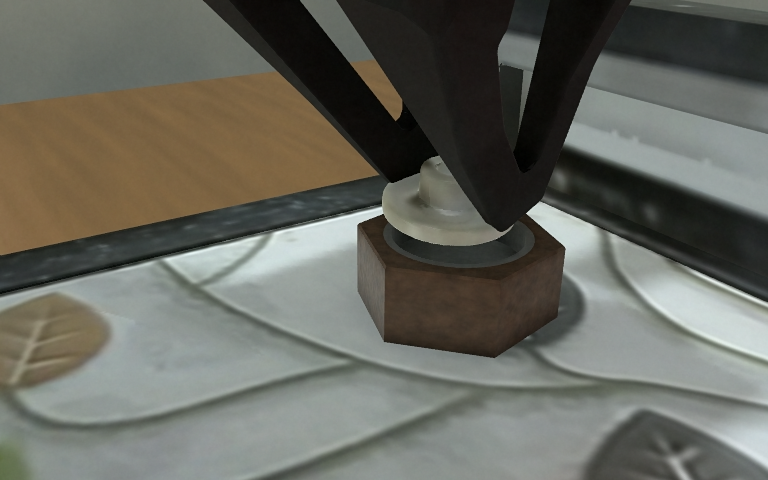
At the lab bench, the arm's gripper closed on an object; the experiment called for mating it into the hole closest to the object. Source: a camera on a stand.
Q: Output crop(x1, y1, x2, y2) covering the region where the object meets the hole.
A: crop(290, 60, 570, 340)
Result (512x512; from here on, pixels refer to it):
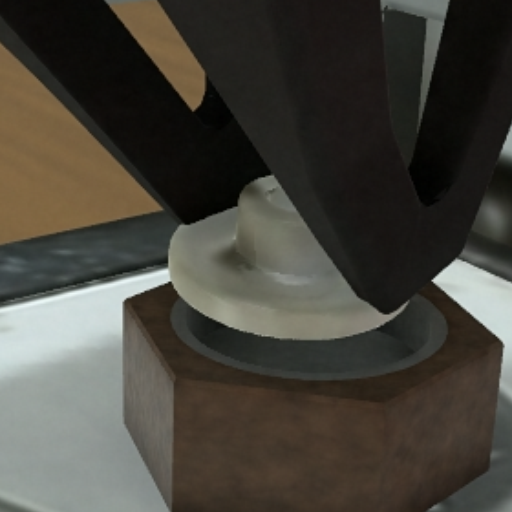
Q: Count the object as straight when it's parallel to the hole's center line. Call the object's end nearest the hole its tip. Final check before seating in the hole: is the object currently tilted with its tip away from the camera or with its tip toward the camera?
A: It is tilted with its tip 7° away from the camera.
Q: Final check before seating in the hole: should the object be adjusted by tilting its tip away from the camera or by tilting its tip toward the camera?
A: It should be adjusted by tilting its tip 7° toward the camera.
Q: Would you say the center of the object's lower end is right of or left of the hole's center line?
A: Left
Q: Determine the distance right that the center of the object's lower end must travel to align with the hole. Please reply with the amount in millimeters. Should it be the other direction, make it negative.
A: 2.5
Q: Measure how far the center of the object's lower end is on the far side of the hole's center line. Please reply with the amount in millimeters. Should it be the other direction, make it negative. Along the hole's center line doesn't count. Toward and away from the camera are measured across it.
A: -3.8
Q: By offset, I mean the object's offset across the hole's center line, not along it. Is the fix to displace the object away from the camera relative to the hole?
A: Yes
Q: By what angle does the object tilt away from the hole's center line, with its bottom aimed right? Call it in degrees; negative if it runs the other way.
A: -3
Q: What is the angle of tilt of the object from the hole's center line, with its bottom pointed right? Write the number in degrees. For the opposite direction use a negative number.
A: -3
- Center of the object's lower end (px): [289, 279]
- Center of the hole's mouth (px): [307, 318]
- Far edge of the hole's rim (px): [309, 272]
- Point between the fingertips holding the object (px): [320, 246]
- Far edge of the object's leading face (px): [294, 222]
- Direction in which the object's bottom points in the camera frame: [-0.04, 0.85, 0.53]
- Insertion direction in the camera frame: [-0.01, 0.91, 0.42]
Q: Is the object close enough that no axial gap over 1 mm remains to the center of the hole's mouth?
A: No
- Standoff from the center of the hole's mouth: 6.8 mm
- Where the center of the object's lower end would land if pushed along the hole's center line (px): [287, 329]
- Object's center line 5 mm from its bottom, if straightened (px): [291, 240]
